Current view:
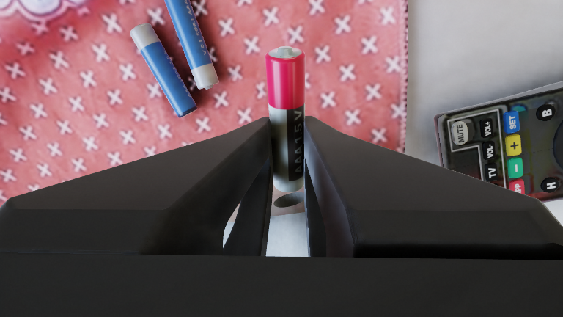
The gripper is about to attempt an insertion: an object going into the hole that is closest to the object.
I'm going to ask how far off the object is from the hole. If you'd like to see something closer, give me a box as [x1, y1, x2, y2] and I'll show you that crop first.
[200, 70, 380, 250]
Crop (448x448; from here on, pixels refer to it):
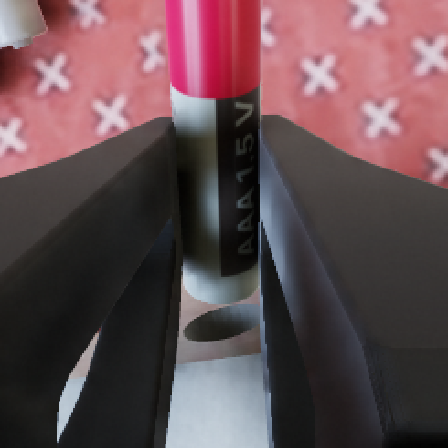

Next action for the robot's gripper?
Tilt the object's rear end 10 degrees left and 22 degrees away from the camera, pivoting on its leading end. Move the object 1.1 mm left and 2.4 mm towards the camera. Then guide it straight in.
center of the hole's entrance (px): [224, 322]
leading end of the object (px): [222, 282]
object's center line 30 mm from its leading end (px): [215, 75]
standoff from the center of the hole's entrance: 4.5 mm
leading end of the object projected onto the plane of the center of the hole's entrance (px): [230, 313]
